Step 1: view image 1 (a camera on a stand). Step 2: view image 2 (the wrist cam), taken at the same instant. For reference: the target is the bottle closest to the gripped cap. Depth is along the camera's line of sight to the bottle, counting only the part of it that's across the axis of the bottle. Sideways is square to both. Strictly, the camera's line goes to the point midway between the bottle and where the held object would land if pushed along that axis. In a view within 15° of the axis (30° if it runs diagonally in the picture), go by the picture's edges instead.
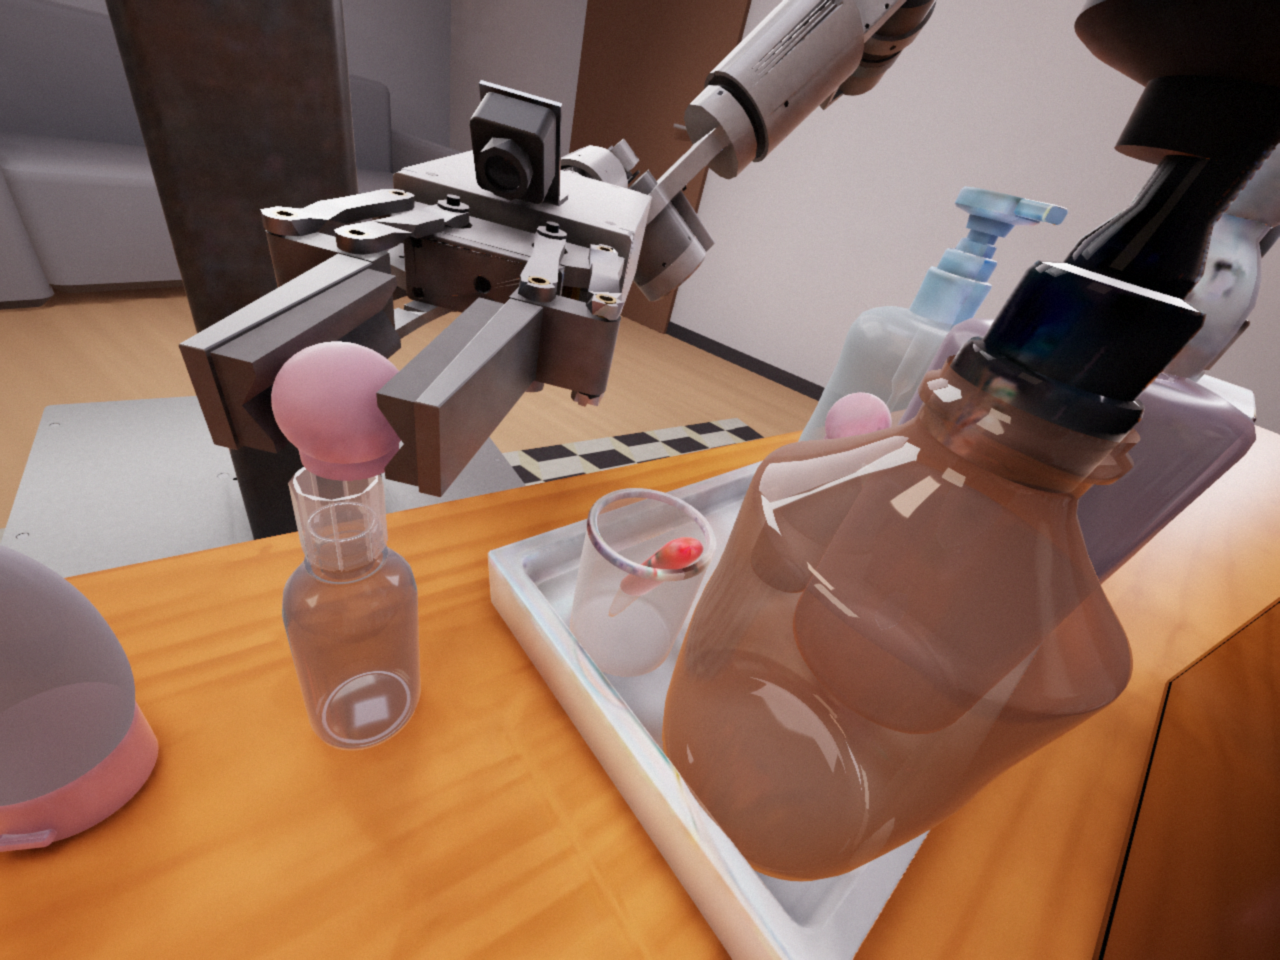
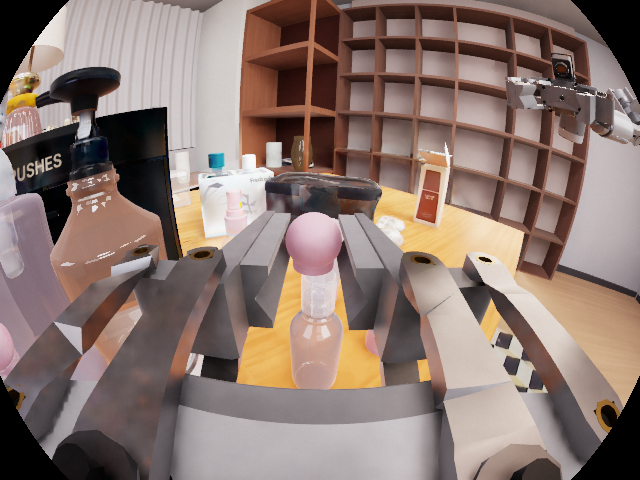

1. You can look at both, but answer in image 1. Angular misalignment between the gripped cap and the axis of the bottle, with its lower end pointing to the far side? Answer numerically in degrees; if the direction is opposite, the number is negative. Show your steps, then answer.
Lower end at [352, 455]
20 mm back along its center line: [342, 374]
If it were straight, that would be at [342, 372]
The difference has a component of 1.0 px to the near side
At about 2.2 px/mm, that's 1.0 / 2.2 = 0.5 mm
Its top leans asin(0.5 / 20) = 1° that way, so its lower end points to the far side
So: 1
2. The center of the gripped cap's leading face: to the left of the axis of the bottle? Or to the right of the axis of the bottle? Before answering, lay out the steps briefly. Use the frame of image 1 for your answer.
Lower end at [352, 455], bottle at [336, 478]
Gap along the axis ≈ 6.2 mm
Pushed straight on, it lands at [354, 477]
Its miss has a component of 17.7 px right
Scale that way ≈ 5.04 px/mm
Offset = 17.7 / 5.04 = 3.5 mm
So: right
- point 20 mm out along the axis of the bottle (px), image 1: [326, 399]
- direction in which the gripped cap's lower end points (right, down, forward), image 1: [-0.23, 0.79, 0.57]
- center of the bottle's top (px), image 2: [319, 274]
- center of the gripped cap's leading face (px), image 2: [313, 265]
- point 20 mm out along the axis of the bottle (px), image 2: [321, 237]
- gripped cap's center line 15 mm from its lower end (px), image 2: [313, 236]
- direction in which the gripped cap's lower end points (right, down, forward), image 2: [-0.03, 0.92, 0.40]
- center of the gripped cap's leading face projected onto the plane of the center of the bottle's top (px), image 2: [312, 276]
